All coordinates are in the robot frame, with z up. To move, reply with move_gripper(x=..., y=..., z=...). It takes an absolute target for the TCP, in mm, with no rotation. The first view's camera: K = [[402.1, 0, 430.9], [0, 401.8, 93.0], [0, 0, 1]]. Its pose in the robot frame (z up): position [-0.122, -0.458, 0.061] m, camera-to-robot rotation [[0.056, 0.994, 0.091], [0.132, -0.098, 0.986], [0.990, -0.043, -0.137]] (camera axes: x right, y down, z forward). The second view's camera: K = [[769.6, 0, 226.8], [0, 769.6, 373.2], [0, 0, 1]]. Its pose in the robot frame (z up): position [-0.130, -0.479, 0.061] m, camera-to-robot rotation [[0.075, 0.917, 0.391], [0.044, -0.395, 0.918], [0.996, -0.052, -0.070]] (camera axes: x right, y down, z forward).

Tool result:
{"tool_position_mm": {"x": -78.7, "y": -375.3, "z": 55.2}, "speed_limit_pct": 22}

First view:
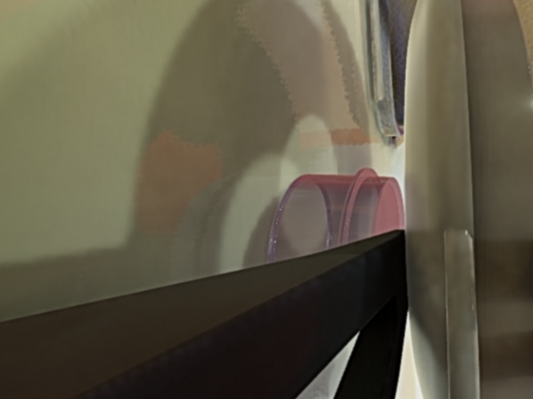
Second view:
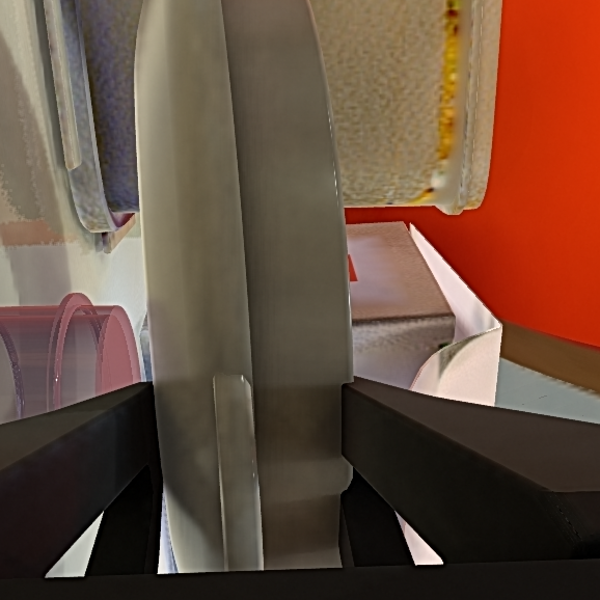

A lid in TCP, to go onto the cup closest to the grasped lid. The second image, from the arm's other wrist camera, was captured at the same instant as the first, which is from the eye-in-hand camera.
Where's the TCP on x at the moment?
-78.7 mm
